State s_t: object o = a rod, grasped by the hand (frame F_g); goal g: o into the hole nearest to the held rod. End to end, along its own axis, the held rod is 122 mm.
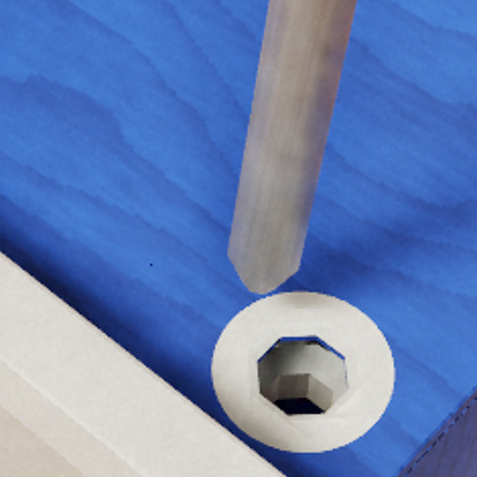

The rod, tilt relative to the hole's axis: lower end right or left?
left

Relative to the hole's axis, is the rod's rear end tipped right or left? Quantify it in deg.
right, 4°
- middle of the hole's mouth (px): [302, 370]

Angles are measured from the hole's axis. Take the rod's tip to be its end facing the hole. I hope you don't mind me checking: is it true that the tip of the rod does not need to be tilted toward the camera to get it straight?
Yes

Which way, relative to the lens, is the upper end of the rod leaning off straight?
Away from the lens
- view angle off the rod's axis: 38°
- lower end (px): [259, 282]
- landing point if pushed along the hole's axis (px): [257, 306]
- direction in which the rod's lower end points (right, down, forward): [-0.03, 0.58, 0.82]

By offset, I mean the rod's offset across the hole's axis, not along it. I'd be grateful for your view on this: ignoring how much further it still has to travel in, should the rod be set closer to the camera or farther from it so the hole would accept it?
closer

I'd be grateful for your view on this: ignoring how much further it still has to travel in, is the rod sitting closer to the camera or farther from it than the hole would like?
farther
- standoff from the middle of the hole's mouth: 4.9 mm
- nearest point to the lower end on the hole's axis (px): [305, 347]
